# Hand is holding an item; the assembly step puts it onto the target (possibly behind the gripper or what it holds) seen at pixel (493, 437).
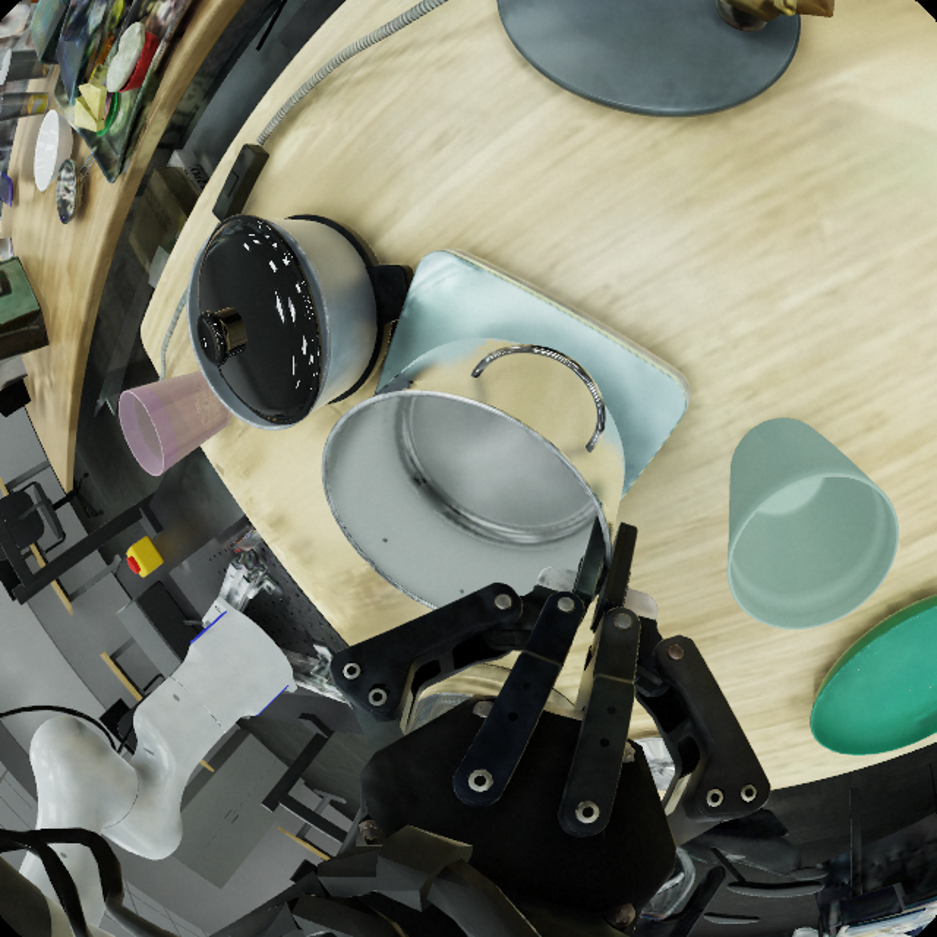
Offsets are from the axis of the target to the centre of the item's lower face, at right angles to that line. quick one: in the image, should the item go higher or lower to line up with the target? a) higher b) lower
b

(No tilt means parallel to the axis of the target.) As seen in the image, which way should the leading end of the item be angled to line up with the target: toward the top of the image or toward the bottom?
bottom

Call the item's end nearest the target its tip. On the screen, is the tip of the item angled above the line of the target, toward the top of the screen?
Yes
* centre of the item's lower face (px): (503, 448)
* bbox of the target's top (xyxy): [350, 241, 699, 594]
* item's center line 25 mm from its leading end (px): (483, 481)
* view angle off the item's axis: 40 deg
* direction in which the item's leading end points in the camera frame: [0.39, -0.59, 0.71]
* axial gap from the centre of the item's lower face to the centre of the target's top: 21 mm
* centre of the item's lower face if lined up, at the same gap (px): (478, 454)
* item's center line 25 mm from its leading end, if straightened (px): (483, 473)
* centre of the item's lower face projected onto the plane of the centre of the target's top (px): (517, 432)
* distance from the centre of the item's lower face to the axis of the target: 14 mm
